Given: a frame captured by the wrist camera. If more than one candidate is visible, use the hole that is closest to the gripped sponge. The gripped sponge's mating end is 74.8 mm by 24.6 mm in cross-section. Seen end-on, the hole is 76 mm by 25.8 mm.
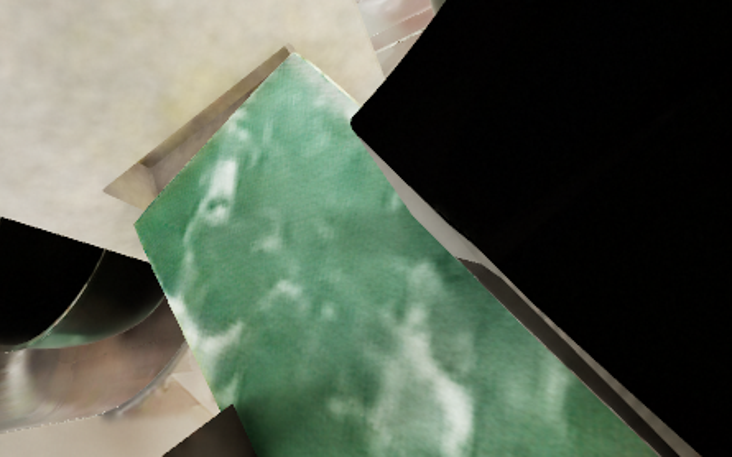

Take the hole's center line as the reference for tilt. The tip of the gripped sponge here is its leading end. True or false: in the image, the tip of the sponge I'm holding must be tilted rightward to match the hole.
True
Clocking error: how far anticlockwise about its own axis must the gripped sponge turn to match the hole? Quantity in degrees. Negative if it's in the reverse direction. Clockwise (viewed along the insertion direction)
-5
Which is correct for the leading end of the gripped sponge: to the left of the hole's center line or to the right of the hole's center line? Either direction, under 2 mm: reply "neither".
right
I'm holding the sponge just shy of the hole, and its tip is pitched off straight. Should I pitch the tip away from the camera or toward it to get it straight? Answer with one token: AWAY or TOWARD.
AWAY
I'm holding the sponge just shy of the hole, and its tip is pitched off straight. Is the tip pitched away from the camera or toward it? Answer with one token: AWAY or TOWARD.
TOWARD
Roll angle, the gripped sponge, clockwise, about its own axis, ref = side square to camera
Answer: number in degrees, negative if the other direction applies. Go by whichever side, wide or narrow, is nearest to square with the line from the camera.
-16
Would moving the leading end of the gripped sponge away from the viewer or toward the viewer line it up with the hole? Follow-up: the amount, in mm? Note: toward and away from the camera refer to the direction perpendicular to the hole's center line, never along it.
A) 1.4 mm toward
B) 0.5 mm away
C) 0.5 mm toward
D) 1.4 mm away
A
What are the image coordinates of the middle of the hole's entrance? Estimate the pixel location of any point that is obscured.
(218, 140)
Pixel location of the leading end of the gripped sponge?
(232, 152)
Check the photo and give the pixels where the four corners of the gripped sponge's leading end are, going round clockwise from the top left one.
(291, 47), (324, 89), (186, 232), (129, 221)
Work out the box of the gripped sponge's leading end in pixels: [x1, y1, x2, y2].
[129, 47, 324, 232]
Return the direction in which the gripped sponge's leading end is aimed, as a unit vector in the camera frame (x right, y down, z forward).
[-0.58, -0.67, 0.46]
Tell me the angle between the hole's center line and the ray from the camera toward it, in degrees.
41°
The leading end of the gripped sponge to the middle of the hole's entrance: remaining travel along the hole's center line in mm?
6.0 mm
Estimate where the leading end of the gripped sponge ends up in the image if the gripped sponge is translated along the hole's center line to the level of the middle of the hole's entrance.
(226, 140)
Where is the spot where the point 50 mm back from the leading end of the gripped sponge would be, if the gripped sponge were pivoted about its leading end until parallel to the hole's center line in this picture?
(290, 277)
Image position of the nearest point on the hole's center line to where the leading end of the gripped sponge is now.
(223, 152)
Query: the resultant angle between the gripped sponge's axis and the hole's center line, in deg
10°
